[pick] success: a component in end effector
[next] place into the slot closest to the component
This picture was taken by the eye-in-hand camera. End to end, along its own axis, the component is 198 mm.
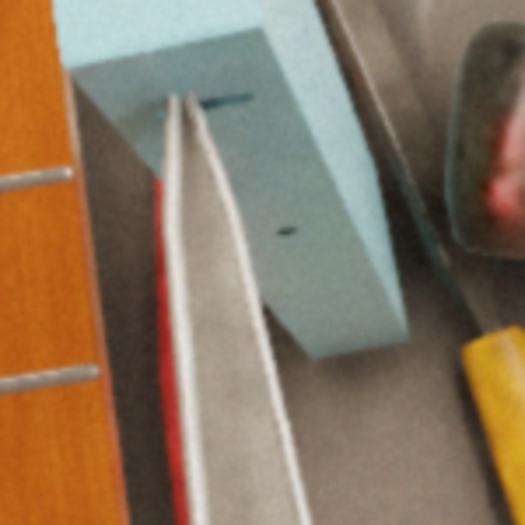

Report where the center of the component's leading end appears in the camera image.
[179, 95]
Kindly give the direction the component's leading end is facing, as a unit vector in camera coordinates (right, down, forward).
[-0.16, -0.89, 0.43]
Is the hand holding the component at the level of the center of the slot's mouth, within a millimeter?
yes
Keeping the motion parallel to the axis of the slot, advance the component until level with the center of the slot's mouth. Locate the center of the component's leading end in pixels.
[178, 90]
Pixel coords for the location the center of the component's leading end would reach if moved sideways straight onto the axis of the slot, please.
[206, 110]
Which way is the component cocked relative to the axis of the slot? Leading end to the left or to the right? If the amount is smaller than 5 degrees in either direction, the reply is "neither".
neither
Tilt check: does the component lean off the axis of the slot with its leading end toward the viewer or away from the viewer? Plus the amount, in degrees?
6 degrees away
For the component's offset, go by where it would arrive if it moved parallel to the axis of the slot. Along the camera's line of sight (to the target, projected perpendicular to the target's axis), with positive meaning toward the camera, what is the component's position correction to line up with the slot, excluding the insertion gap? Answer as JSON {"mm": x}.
{"mm": -5.1}
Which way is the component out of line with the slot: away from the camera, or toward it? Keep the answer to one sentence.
It is out of line toward the camera.
